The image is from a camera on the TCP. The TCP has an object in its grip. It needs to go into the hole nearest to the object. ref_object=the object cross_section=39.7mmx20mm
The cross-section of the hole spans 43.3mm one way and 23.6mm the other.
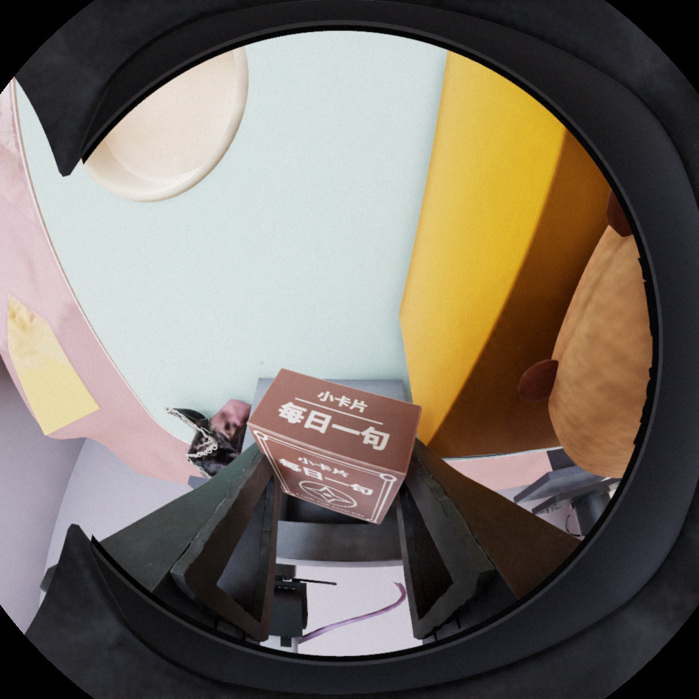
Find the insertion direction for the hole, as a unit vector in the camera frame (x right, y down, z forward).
[-0.01, 0.71, 0.71]
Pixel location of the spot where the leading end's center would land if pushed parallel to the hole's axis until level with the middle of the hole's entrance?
[339, 497]
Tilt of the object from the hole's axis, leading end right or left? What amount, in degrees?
0°
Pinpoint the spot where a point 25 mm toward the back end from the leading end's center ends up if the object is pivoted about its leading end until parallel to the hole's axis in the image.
[337, 463]
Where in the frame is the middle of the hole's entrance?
[322, 498]
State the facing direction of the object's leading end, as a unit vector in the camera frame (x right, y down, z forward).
[-0.01, 0.71, 0.71]
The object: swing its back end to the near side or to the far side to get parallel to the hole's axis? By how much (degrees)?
0°
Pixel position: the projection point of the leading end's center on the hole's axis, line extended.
[320, 488]
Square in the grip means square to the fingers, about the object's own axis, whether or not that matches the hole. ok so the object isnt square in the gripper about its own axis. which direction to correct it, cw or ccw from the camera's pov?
ccw
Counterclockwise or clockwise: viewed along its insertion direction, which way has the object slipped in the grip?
It has slipped clockwise in the grip.
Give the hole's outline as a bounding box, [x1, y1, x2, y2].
[272, 471, 373, 523]
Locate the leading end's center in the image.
[338, 487]
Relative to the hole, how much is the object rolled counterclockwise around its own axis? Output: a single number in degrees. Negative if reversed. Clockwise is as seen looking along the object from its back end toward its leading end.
-18
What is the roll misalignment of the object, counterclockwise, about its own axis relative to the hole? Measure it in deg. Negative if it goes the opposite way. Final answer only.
-18
